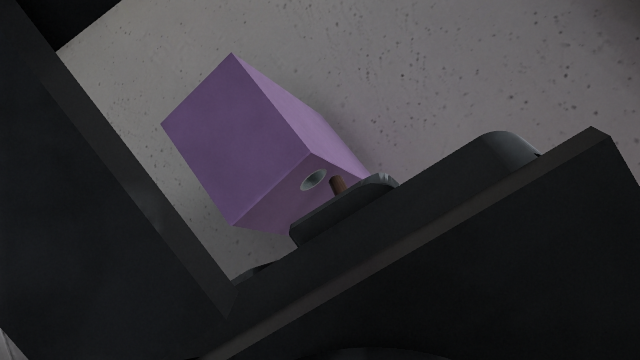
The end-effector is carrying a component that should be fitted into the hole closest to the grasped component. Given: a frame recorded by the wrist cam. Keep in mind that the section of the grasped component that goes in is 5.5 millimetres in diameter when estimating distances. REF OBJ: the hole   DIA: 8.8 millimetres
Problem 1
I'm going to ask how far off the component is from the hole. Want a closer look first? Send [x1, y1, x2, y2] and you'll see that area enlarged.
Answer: [270, 120, 370, 220]
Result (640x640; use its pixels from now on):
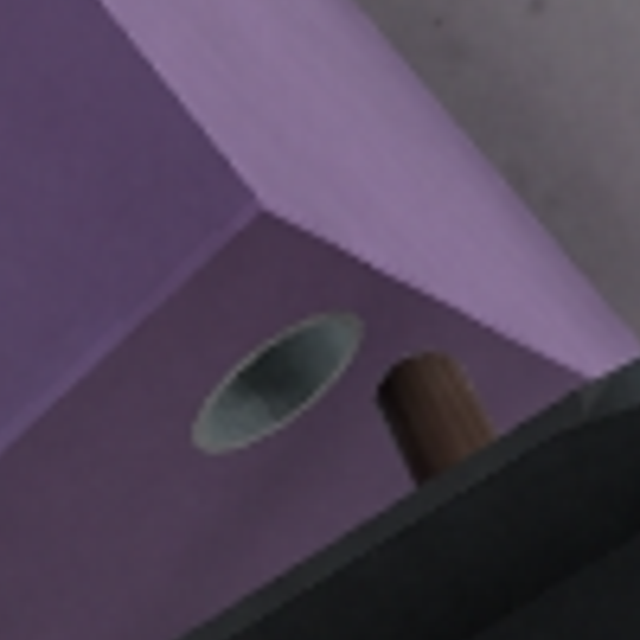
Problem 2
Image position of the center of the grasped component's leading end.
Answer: (411, 372)
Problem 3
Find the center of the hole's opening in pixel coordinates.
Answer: (278, 382)
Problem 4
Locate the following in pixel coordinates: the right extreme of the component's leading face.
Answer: (452, 349)
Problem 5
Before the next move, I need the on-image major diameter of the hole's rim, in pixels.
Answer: 176 px
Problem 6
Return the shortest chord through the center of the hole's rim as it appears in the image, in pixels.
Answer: 65 px
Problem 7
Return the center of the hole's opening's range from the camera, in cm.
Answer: 19.0 cm
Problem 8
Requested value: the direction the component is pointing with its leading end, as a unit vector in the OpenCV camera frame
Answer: [-0.39, -0.78, 0.49]
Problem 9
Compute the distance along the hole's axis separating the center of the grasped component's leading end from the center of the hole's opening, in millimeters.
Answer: 2.1 mm
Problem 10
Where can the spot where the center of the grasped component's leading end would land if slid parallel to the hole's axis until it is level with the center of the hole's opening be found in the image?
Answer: (387, 343)
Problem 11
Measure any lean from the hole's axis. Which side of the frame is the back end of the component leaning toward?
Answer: Left
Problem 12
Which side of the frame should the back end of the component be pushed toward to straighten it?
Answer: Right
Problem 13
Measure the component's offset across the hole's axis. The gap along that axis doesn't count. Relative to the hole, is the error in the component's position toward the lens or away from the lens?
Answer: Away from the lens
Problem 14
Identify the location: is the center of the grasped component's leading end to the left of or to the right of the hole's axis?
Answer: Right
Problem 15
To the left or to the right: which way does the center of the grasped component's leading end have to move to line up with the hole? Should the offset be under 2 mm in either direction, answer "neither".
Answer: Left
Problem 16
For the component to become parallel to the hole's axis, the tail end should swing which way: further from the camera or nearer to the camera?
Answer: Further
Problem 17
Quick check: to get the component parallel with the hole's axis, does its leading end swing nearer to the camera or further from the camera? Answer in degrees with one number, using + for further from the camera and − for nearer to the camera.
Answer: -9
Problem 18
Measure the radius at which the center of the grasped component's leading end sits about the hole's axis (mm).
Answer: 7.5 mm
